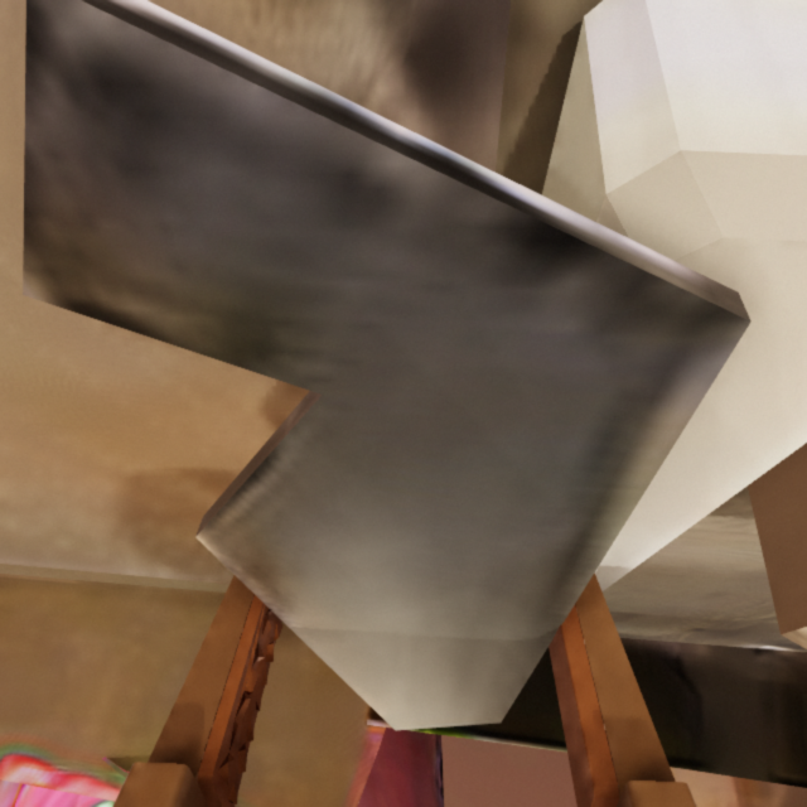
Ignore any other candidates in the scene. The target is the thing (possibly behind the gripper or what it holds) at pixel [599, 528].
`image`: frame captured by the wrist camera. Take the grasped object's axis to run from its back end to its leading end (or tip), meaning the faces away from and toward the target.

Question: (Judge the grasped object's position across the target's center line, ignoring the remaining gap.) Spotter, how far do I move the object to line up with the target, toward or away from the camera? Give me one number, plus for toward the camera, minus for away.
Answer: +10.9 mm

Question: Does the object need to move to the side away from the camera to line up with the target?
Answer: No

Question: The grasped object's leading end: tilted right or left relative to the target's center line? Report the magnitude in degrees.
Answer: Left, 2°

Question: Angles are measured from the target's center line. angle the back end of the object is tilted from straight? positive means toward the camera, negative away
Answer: +9°

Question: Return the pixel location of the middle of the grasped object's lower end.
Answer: (400, 622)

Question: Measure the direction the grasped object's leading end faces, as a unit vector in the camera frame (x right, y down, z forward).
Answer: [0.09, -0.78, 0.62]

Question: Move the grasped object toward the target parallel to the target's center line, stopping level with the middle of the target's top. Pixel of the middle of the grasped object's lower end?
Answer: (408, 537)

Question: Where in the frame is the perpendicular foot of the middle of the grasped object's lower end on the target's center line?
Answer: (607, 628)

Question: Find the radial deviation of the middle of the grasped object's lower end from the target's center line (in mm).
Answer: 36.6 mm
